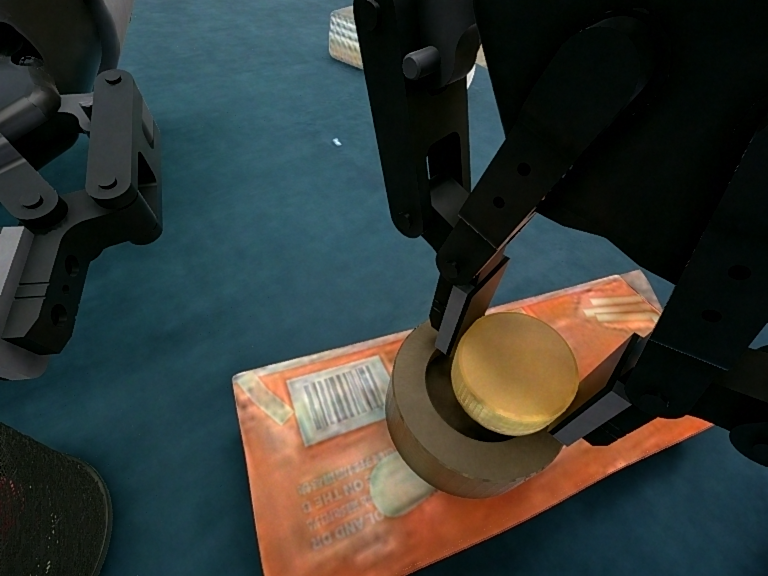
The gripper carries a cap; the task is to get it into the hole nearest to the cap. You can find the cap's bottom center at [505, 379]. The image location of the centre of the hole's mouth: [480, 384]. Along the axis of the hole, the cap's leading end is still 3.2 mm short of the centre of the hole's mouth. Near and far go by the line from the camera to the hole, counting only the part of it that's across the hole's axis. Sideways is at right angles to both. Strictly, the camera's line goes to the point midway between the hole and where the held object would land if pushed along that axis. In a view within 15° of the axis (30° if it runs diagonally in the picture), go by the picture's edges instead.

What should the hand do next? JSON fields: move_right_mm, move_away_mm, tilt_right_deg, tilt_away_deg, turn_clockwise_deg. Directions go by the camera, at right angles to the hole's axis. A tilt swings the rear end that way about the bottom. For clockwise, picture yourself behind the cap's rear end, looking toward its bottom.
{"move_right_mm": -5.9, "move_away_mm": -6.1, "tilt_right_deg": 2, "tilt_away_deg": 9, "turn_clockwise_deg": 0}
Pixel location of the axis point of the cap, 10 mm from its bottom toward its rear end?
[512, 368]
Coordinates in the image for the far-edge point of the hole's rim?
[507, 348]
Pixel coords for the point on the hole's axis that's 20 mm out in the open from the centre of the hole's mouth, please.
[498, 357]
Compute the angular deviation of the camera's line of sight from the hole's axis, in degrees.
31.8
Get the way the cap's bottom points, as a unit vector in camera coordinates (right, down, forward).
[0.03, 0.56, 0.83]
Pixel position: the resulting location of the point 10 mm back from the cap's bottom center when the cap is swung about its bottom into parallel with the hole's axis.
[515, 366]
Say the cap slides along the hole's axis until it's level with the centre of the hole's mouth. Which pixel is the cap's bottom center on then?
[502, 383]
